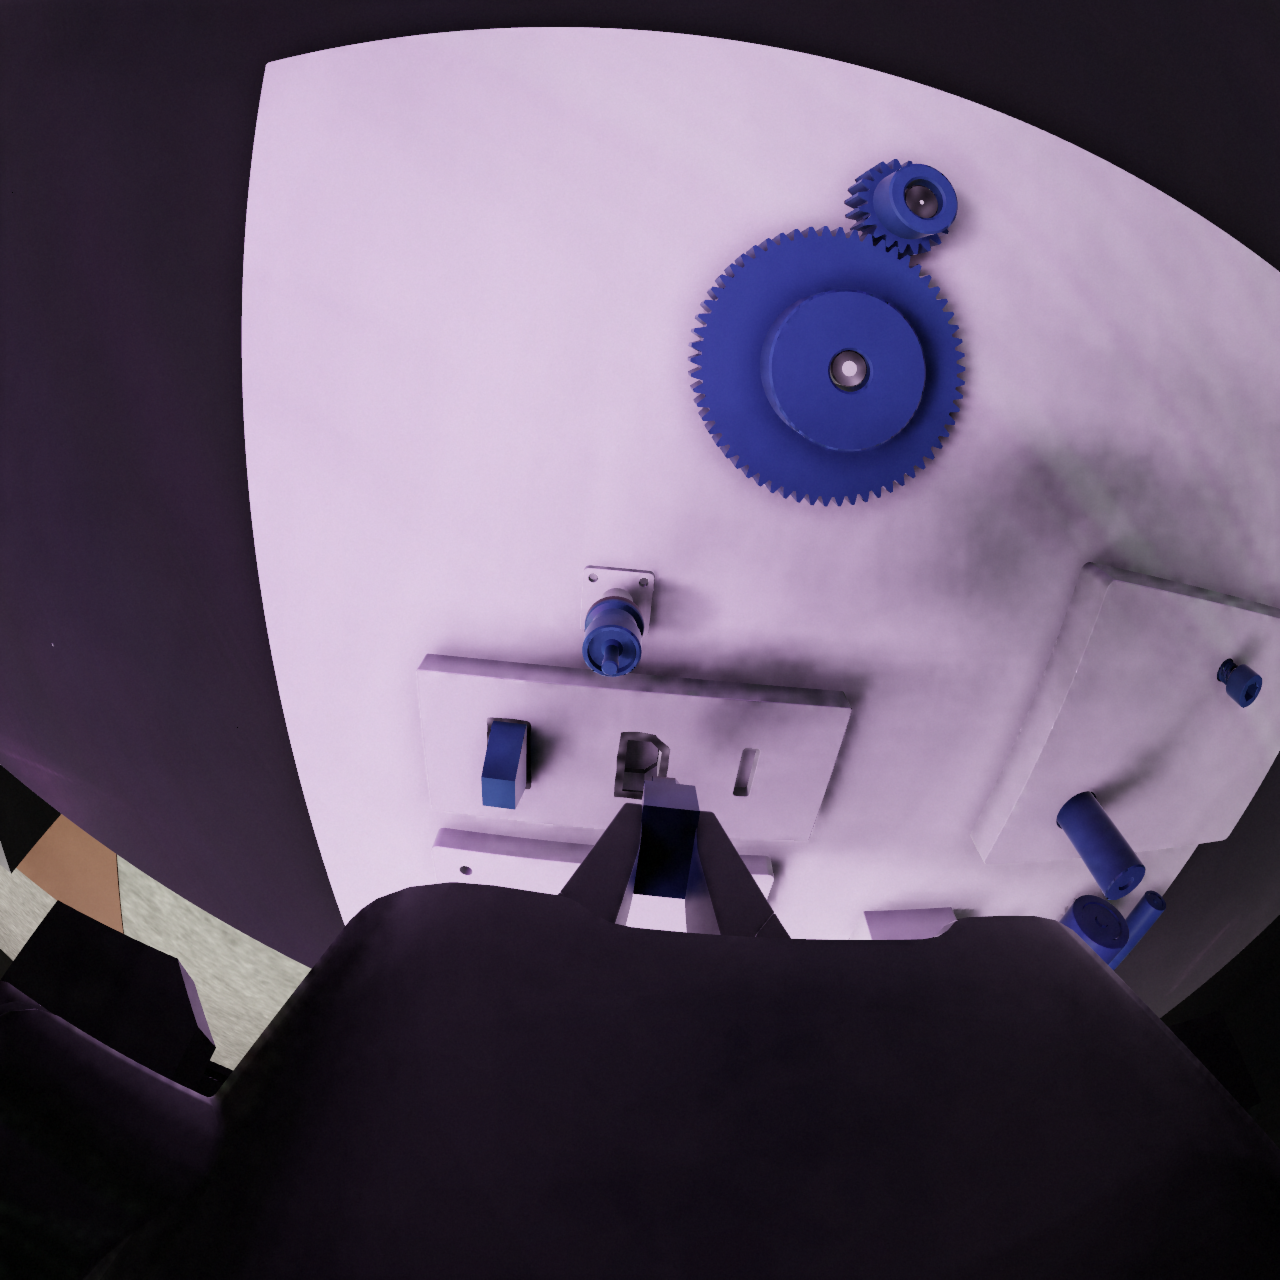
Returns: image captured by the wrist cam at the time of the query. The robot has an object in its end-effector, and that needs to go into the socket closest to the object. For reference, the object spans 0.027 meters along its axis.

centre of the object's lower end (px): (663, 808)
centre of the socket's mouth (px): (642, 767)
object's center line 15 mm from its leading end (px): (664, 832)
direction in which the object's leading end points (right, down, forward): [0.02, -0.11, 0.99]
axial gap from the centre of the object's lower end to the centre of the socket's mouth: 18.7 mm
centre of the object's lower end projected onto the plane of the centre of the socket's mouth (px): (662, 762)
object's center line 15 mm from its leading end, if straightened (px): (664, 851)

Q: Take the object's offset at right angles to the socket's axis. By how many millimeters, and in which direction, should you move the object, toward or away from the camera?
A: 1.7 mm away from the camera

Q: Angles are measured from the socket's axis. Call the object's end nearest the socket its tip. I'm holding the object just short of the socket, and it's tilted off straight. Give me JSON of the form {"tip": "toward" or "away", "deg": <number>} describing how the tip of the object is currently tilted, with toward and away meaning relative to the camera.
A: {"tip": "away", "deg": 21}

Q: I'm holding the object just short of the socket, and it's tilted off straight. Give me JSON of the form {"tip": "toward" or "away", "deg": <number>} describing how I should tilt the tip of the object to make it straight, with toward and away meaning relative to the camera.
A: {"tip": "toward", "deg": 21}

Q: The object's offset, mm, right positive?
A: 5.5 mm

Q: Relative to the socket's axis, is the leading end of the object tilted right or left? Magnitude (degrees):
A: 0°
